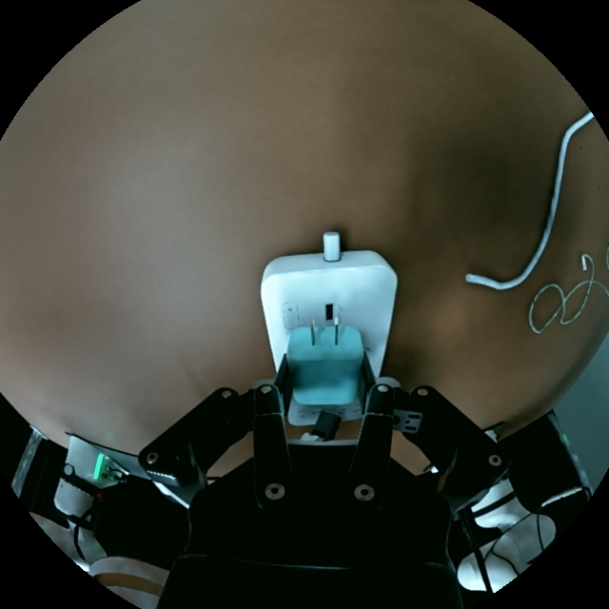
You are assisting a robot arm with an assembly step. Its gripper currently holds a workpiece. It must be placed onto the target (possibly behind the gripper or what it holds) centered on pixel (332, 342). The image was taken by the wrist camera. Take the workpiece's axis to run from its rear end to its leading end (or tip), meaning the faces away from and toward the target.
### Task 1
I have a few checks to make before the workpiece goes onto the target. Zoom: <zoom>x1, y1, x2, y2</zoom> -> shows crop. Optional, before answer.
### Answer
<zoom>110, 160, 420, 470</zoom>
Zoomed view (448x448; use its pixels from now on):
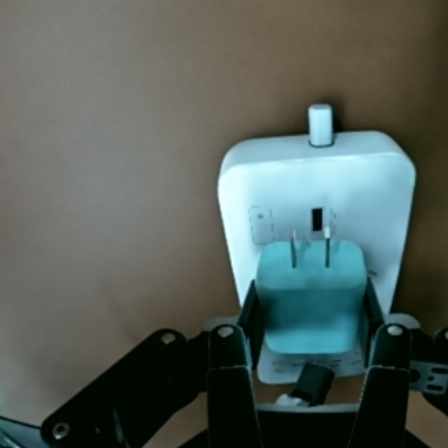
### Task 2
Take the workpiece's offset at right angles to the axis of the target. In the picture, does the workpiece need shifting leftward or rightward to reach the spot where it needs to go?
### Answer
It needs shifting rightward.
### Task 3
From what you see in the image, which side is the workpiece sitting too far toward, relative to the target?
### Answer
The left
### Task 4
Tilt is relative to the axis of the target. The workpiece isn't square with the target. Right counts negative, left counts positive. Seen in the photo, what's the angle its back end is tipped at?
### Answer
7°
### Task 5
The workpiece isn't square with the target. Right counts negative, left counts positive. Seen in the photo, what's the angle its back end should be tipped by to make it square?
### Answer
-7°
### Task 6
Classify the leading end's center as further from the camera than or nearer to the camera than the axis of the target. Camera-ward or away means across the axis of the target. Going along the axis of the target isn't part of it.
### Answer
Nearer
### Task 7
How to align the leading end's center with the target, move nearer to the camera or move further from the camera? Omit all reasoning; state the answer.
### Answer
Further
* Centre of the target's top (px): x=321, y=263
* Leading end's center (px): x=311, y=275
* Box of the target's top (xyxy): [213, 154, 419, 336]
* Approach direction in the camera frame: [-0.06, -0.54, 0.84]
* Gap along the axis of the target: 1.2 cm
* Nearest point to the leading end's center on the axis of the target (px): x=324, y=279
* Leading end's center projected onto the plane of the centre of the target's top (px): x=308, y=258
